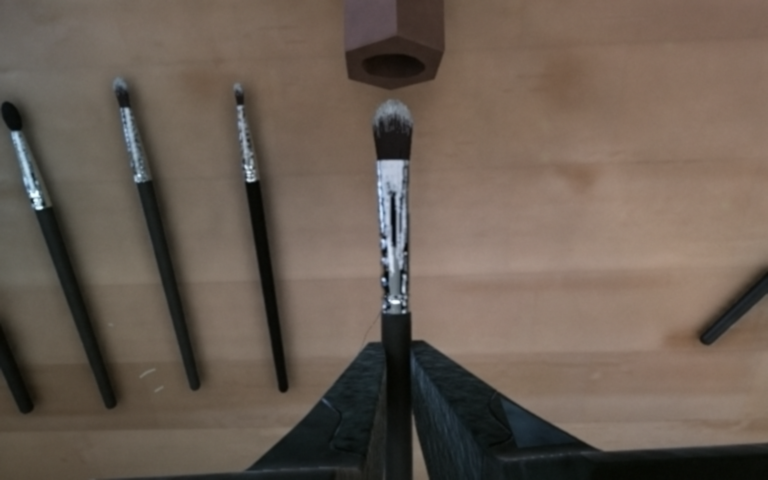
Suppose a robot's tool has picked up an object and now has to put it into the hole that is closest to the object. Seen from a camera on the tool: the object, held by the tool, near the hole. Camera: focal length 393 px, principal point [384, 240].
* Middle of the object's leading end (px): [391, 99]
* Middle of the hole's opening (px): [393, 66]
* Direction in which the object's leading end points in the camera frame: [-0.02, -1.00, -0.07]
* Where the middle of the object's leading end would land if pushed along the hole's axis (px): [391, 66]
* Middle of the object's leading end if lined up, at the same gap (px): [393, 99]
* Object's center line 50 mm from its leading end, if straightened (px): [394, 303]

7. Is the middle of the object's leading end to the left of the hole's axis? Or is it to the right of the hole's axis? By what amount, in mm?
Left, 0.5 mm

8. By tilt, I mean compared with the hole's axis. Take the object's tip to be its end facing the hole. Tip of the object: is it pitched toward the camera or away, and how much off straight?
Toward, 8°

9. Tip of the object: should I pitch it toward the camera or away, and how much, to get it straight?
Away, 8°

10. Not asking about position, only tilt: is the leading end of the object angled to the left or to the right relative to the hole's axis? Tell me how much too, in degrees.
0 degrees
